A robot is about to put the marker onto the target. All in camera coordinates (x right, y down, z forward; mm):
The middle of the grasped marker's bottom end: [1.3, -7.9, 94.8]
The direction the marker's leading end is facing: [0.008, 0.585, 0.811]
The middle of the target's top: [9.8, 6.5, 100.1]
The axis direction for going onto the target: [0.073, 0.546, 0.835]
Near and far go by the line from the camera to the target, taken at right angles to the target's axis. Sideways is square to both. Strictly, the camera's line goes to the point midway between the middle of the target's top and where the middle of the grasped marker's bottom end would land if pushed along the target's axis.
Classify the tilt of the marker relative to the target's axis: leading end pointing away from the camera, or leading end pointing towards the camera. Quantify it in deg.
Towards, 3°
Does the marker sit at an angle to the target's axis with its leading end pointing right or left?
Left
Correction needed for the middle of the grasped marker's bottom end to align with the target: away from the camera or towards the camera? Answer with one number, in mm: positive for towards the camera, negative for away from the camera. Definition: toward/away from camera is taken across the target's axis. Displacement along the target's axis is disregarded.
+9.2
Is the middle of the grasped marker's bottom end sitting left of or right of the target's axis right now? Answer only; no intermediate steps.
Left
